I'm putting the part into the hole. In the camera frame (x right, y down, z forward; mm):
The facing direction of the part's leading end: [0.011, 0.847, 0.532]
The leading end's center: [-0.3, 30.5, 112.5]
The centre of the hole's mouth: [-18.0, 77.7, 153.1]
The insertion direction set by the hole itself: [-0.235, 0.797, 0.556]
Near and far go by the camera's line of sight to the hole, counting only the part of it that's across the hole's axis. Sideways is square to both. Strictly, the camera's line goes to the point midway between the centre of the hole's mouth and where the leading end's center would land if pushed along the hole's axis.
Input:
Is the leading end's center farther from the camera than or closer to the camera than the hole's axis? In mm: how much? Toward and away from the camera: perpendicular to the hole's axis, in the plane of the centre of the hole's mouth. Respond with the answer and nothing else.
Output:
Closer, 5.4 mm
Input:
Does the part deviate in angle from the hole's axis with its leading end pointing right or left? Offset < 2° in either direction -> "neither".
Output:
Right
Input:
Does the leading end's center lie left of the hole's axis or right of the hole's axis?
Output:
Right
